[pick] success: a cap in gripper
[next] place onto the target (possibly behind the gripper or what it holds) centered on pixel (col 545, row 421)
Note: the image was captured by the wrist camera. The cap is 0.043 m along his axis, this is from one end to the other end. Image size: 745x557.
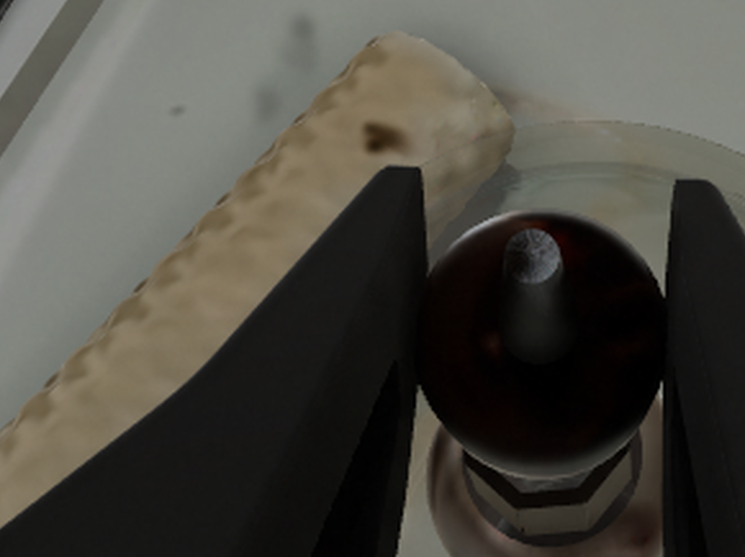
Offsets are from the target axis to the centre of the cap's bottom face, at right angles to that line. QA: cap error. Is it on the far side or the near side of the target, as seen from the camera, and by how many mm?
Far side, 4 mm

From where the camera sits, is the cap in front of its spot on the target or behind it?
behind

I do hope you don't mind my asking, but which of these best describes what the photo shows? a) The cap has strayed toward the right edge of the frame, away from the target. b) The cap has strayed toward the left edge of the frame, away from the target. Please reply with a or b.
a

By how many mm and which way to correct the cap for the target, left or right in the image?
1 mm left

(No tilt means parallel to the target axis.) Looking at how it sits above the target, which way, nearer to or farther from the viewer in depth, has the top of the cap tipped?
Toward the viewer

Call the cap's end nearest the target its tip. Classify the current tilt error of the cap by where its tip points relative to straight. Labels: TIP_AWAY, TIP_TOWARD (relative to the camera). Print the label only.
TIP_AWAY

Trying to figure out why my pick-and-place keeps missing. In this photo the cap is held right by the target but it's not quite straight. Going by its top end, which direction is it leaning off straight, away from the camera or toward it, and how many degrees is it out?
Toward the camera, 11°
